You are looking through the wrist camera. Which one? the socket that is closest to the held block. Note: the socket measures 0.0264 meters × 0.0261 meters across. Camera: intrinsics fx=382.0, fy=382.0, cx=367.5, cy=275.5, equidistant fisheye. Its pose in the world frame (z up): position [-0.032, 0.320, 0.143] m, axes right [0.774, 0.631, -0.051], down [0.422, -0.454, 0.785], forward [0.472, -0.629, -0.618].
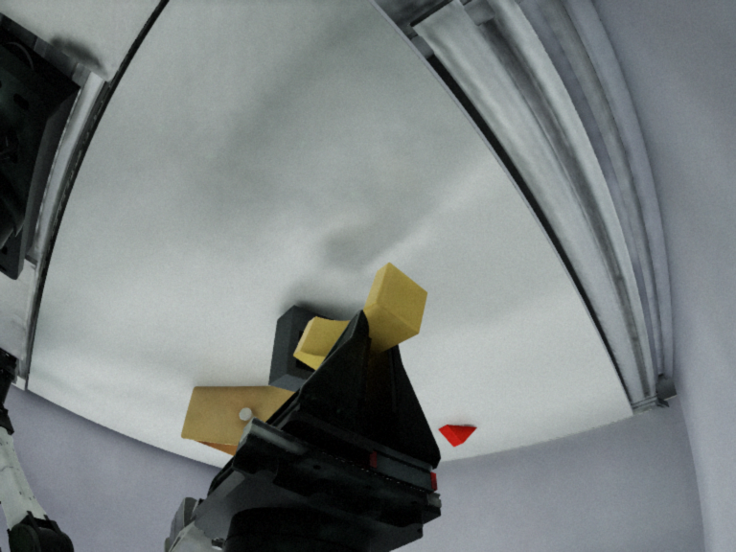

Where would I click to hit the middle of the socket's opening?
(315, 353)
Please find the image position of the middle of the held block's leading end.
(317, 349)
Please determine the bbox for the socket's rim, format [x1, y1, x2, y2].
[295, 330, 332, 377]
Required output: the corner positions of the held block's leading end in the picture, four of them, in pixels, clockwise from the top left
(308, 321), (341, 343), (328, 378), (292, 355)
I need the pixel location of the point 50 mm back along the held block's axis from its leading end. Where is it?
(369, 318)
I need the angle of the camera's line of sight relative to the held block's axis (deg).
35 degrees
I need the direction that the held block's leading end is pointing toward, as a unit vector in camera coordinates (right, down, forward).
[-0.59, 0.44, 0.67]
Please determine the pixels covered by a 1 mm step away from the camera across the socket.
1.2
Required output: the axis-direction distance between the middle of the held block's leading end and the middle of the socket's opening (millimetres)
25.8 mm
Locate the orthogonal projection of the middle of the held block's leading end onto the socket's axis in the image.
(336, 340)
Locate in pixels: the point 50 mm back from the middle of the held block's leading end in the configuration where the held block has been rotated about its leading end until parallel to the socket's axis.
(370, 315)
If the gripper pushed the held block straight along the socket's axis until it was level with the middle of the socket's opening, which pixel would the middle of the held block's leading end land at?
(297, 363)
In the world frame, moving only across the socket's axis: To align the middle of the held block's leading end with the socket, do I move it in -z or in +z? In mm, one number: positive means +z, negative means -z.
-10.8
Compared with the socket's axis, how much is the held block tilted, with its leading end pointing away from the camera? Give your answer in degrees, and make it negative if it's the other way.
2
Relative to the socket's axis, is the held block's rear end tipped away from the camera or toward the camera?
Toward
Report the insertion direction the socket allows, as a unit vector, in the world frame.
[0.04, -1.00, 0.00]
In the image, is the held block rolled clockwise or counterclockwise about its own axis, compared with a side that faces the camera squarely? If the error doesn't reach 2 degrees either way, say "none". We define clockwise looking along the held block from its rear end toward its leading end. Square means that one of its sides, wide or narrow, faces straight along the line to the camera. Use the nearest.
Counterclockwise
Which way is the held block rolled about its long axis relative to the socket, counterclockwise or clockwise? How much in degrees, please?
Clockwise, 17 degrees
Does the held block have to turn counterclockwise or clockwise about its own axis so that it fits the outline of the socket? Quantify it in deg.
Counterclockwise, 17 degrees
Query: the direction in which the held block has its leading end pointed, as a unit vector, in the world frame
[0.04, -1.00, -0.04]
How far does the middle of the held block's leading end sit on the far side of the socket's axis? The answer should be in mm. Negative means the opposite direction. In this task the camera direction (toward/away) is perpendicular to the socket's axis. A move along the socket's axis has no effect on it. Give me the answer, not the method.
-15.8
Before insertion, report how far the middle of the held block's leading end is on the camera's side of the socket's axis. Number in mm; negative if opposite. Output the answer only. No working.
15.8
